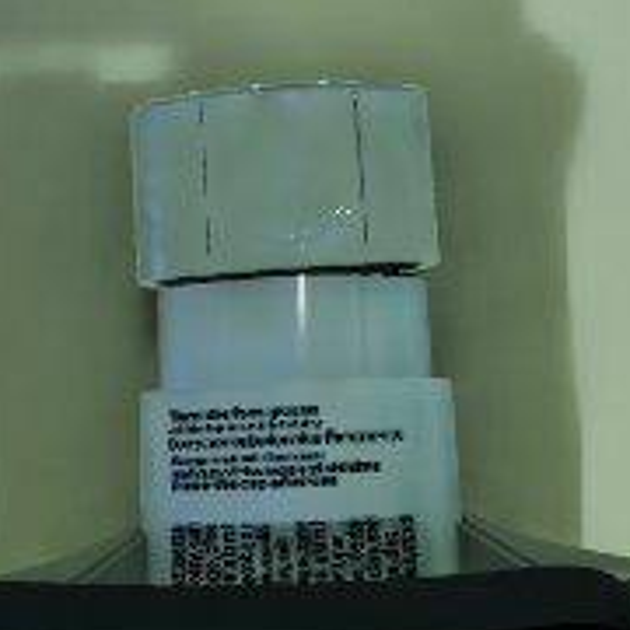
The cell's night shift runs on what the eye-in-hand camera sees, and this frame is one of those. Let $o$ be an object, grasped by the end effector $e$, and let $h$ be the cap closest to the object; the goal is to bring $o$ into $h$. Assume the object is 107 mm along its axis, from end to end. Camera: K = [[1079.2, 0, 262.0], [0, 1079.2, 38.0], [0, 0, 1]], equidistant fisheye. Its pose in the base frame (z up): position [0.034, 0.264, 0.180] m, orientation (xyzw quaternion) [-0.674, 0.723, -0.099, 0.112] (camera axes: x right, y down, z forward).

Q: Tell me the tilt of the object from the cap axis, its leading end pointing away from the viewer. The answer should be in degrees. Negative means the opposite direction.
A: +9
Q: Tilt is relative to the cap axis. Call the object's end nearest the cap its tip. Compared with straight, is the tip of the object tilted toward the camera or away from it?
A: The tip is tilted 9° away from the camera.
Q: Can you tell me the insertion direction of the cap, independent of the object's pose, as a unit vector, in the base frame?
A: [1.00, 0.00, 0.00]
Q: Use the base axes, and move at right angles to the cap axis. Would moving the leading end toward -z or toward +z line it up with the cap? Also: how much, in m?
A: Unclear from this view: somewhere between 0.0150 m -z and 0.0140 m +z. A closer look or another angle would help.
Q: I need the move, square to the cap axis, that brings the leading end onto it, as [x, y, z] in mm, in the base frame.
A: [0.0, 0.3, -0.2]
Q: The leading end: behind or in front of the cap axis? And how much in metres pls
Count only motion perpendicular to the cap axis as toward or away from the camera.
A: Unclear from this view: somewhere between 0.0090 m in front and 0.0200 m behind. I'd look again from closer, or from another side.
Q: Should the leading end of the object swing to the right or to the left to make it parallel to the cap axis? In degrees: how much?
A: Left, 1 deg
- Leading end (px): (292, 294)
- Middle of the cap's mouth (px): (289, 275)
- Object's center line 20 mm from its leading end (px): (298, 425)
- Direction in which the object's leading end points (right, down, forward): [-0.03, -0.90, 0.43]
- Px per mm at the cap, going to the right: 6.6
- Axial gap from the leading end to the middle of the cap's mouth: 0.0029 m
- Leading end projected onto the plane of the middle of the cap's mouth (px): (291, 275)
